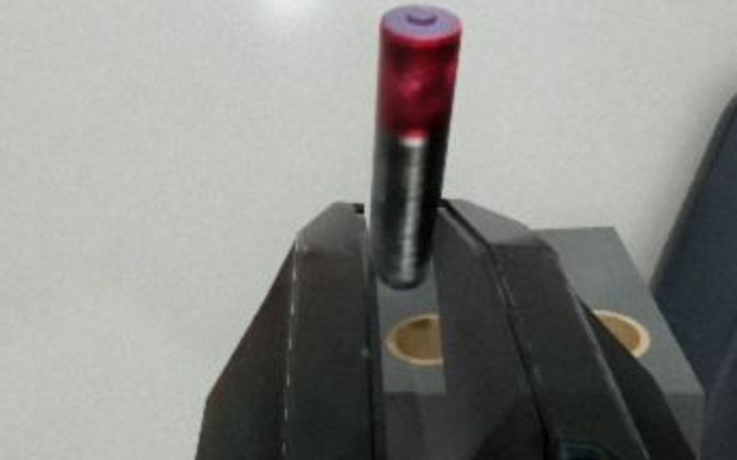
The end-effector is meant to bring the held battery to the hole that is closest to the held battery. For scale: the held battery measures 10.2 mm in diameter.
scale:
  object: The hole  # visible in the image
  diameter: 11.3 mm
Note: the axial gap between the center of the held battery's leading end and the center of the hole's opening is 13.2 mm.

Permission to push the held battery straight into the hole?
No. Tilt the held battery's tail end 8° left and 16° farther from the camera, pivoting on its leading end. Shift the held battery 4 mm right. Then slide it straight in.
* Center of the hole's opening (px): [428, 338]
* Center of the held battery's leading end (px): [399, 269]
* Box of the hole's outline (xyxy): [394, 318, 463, 359]
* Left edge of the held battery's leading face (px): [366, 268]
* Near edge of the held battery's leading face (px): [399, 293]
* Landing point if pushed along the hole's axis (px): [405, 339]
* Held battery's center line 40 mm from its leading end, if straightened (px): [376, 19]
